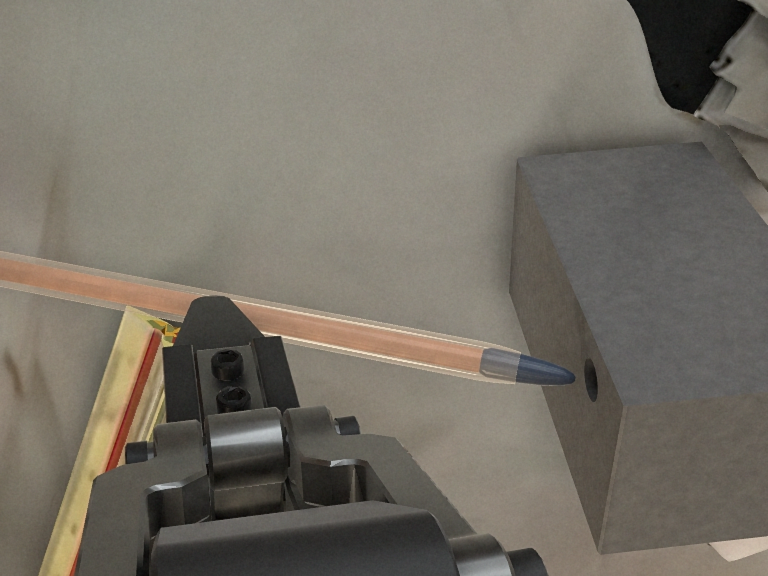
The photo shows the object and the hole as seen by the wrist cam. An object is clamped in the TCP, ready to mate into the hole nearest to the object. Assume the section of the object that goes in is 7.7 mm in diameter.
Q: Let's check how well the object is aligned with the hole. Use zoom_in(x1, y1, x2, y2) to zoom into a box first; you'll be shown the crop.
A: zoom_in(410, 270, 670, 530)
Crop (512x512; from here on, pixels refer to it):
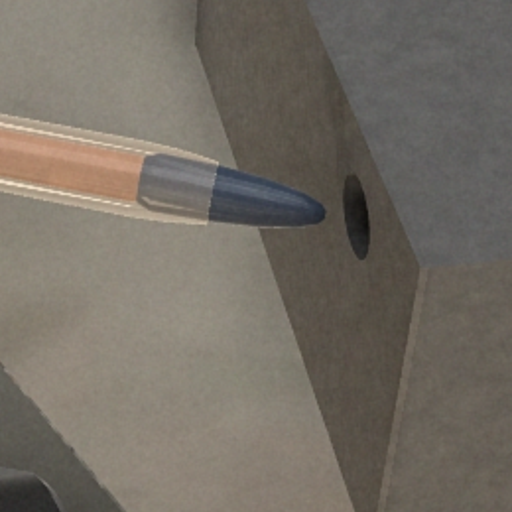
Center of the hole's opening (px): (356, 215)
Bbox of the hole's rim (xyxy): [343, 171, 369, 260]
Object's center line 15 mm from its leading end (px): (174, 186)
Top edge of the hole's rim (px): (350, 171)
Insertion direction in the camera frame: [0.99, -0.09, 0.05]
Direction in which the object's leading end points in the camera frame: [0.97, 0.17, -0.19]
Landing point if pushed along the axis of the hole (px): (347, 212)
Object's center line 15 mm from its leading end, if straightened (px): (175, 229)

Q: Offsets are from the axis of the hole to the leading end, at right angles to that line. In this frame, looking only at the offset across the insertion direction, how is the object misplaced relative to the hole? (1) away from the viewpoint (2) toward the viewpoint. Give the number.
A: 1

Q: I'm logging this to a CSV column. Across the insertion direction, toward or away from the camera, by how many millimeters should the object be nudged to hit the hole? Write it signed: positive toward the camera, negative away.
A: 3.0

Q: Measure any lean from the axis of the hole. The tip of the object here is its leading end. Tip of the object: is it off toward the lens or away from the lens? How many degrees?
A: Toward the lens, 12°

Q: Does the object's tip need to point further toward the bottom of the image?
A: No

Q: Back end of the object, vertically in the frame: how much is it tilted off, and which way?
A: 17°, up
